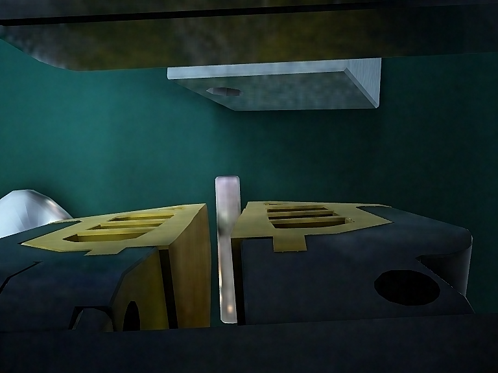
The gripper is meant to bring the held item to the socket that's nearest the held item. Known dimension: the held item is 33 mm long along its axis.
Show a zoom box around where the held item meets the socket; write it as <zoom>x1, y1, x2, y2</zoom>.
<zoom>80, 20, 370, 310</zoom>
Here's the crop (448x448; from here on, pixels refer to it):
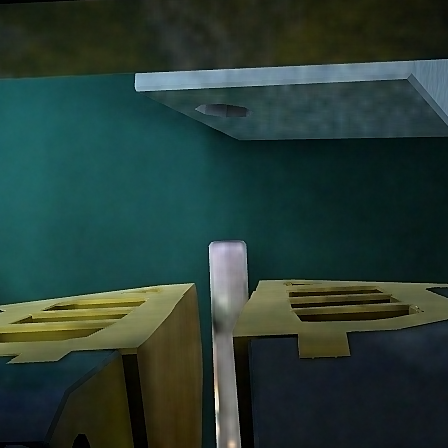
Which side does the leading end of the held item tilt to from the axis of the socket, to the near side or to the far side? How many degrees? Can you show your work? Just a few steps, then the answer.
If it were straight, the held item would be seen about 86° from end-on
It's seen about 86° from end-on
Its rear end leans 86 - 86 = 0°
Final answer: 0°
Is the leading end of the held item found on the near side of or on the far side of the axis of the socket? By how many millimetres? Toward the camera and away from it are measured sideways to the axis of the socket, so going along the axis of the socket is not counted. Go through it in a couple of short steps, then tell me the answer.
Leading end at [227, 241], socket at [224, 110]
Gap along the axis ≈ 19.2 mm
Pushed straight in, it lands at [235, 114]
Its miss has a component of 2.6 px to the far side
Scale that way ≈ 1.46 px/mm
Offset = 2.6 / 1.46 = 1.8 mm
Final answer: 1.8 mm to the far side
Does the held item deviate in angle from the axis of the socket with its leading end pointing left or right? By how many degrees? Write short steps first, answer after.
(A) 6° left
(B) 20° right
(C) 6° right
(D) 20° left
Leading end at [227, 241]
30 mm back along its center line: [235, 444]
If it were straight, that would be at [214, 444]
The difference has a component of 21.6 px right
At about 6.78 px/mm, that's 21.6 / 6.78 = 3.2 mm
Its rear end leans asin(3.2 / 30) = 6° that way, so its leading end points left
Final answer: A
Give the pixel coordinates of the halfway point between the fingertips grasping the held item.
[230, 312]
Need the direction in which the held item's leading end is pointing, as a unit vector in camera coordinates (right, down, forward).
[-0.04, -1.00, 0.06]
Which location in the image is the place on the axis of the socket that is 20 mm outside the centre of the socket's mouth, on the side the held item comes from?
[215, 245]
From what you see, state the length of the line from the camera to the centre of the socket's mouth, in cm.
12.5 cm
